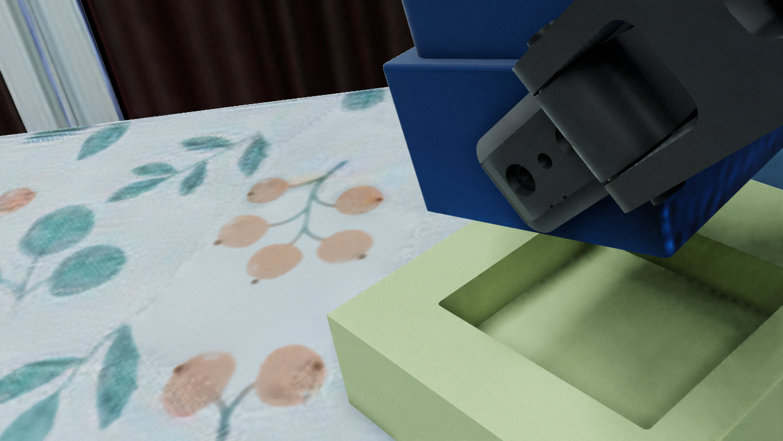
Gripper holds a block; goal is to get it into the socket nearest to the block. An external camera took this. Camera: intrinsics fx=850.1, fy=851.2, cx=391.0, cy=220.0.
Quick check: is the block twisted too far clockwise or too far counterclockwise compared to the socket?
counterclockwise
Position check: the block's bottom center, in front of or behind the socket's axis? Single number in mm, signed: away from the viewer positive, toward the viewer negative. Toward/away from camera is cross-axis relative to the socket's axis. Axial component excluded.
-0.6
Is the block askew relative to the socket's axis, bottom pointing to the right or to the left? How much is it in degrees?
9° right
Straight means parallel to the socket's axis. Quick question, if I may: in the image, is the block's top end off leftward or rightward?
It is off 9° leftward.
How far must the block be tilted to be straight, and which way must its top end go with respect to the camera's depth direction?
5 degrees, top end toward the camera
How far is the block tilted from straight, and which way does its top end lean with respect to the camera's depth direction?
5 degrees, top end away from the camera
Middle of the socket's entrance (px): (617, 291)
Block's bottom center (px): (616, 161)
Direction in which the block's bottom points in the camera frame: [0.29, 0.86, 0.42]
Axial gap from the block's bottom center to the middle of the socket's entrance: 38.0 mm
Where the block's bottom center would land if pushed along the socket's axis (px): (618, 293)
